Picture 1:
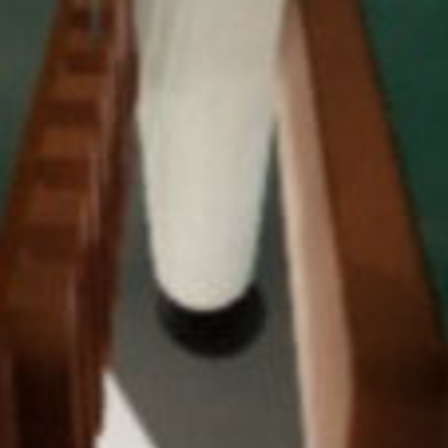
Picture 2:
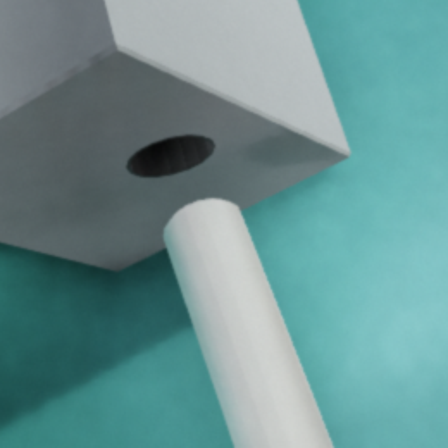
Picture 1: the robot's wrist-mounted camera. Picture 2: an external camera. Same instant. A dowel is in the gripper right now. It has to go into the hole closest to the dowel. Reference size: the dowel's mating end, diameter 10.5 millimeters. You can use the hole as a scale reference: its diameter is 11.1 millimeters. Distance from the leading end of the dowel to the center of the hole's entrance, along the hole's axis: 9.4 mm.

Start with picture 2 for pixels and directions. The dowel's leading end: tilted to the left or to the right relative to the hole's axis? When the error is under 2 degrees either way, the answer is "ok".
Left
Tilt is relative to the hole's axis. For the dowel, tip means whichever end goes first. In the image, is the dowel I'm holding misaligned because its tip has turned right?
No
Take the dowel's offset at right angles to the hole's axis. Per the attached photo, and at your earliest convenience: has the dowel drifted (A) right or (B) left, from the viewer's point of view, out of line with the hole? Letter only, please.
A
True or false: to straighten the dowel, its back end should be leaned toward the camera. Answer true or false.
false
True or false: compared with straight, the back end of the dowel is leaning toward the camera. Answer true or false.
true
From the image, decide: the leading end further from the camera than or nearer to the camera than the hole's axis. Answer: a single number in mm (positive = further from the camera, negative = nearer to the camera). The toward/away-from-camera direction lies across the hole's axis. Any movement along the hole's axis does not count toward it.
0.3
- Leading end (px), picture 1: (203, 263)
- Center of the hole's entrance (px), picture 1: (212, 308)
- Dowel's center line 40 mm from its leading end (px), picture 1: (207, 90)
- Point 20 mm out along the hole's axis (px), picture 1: (226, 211)
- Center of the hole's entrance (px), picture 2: (170, 156)
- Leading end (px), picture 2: (199, 219)
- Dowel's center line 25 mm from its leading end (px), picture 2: (263, 393)
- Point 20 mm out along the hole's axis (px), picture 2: (209, 299)
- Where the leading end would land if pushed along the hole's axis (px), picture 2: (182, 154)
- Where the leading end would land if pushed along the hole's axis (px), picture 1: (198, 305)
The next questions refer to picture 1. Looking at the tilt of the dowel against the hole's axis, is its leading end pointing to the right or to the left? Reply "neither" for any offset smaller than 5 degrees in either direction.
neither
